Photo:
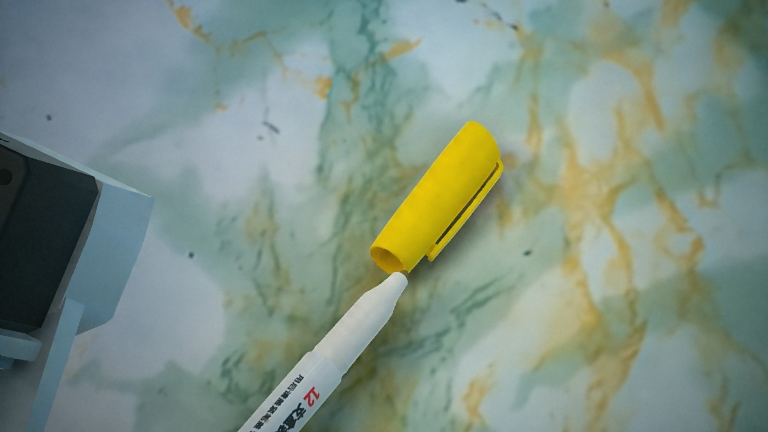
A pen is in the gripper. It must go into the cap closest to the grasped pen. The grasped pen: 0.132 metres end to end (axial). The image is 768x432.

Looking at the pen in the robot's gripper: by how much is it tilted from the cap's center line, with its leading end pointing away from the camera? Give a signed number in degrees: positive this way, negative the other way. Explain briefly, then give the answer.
Leading end at (406, 271)
30 mm back along its center line: (330, 359)
If it were straight, that would be at (333, 364)
The difference has a component of 2.5 px toward the camera
At about 1.85 px/mm, that's 2.5 / 1.85 = 1.4 mm
Its tail end leans asin(1.4 / 30) = 3° that way, so its leading end points away from the camera
=> +3
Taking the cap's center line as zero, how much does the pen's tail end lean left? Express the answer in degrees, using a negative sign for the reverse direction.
+2
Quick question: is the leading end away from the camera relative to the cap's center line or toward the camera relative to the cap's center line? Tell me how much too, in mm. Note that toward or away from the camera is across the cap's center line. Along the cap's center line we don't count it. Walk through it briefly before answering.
Leading end at (406, 271), cap at (388, 261)
Gap along the axis ≈ 2.3 mm
Pushed straight in, it lands at (412, 264)
Its miss has a component of 13.4 px toward the camera
Scale that way ≈ 1.95 px/mm
Offset = 13.4 / 1.95 = 6.9 mm
=> 6.9 mm toward
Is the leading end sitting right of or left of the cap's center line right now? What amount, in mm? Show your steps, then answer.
Leading end at (406, 271), cap at (388, 261)
Gap along the axis ≈ 2.3 mm
Pushed straight in, it lands at (412, 264)
Its miss has a component of 20.5 px right
Scale that way ≈ 4.34 px/mm
Offset = 20.5 / 4.34 = 4.7 mm
=> 4.7 mm right
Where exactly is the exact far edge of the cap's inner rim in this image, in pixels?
(382, 268)
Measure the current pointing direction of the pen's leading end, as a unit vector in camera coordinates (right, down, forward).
[0.57, -0.65, 0.50]
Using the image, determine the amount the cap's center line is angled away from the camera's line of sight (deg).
63
